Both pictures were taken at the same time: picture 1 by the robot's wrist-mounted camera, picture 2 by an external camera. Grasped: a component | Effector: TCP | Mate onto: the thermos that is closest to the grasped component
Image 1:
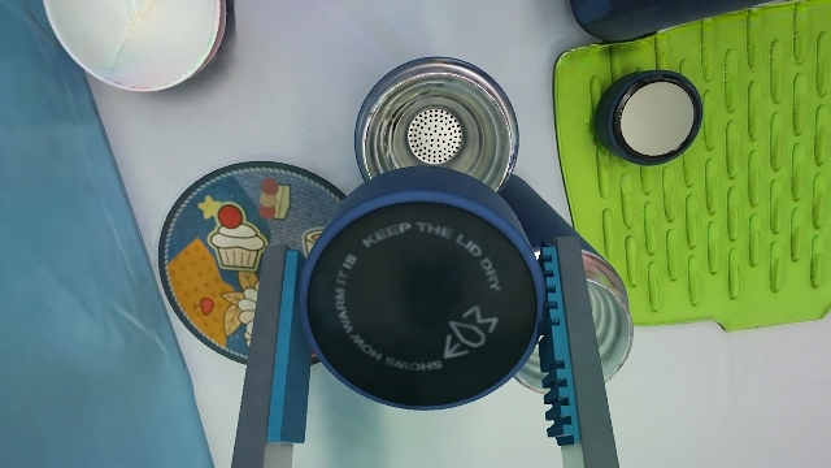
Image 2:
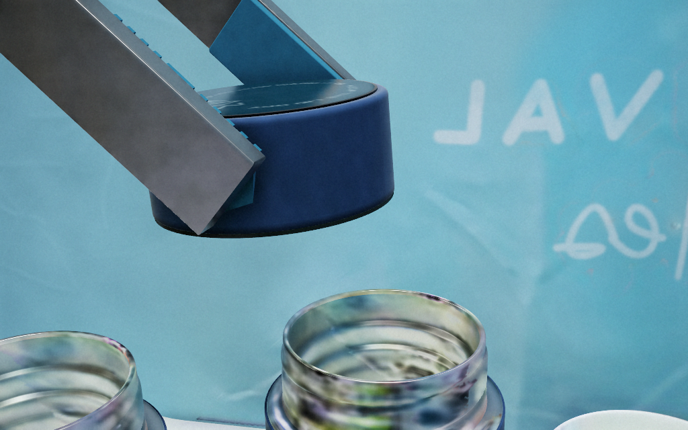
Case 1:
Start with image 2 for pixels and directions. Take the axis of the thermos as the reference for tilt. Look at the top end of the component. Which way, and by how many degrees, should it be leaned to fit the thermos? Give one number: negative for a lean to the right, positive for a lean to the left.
-4°
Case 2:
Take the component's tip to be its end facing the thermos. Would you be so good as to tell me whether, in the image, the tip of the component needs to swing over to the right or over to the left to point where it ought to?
It needs to swing 4° over to the left.
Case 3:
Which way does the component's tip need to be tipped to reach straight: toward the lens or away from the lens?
Away from the lens, by 3°.
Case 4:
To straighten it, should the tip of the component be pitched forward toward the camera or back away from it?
The tip should be pitched back away from the camera.
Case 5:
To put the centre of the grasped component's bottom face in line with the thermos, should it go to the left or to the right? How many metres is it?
right, 0.027 m
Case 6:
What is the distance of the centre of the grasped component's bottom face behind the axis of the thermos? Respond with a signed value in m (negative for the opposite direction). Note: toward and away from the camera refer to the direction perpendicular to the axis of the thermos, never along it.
0.017
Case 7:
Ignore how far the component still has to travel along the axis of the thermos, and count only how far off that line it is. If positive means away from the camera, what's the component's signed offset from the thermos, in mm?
+17 mm
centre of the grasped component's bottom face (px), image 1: (423, 267)
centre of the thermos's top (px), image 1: (436, 150)
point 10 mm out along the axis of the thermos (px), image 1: (437, 153)
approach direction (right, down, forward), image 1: [0.03, -0.28, 0.96]
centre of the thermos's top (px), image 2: (383, 329)
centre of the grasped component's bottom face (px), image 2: (275, 200)
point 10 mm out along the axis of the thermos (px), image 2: (383, 294)
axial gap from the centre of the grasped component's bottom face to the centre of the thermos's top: 0.030 m
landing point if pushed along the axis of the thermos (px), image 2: (280, 304)
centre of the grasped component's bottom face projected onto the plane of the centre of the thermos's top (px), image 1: (424, 238)
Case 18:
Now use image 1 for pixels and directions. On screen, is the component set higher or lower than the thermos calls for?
lower
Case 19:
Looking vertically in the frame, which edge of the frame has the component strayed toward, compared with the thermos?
The bottom edge
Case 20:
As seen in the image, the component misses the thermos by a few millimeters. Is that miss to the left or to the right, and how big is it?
To the left, 4 mm
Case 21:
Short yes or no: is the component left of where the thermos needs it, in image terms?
Yes
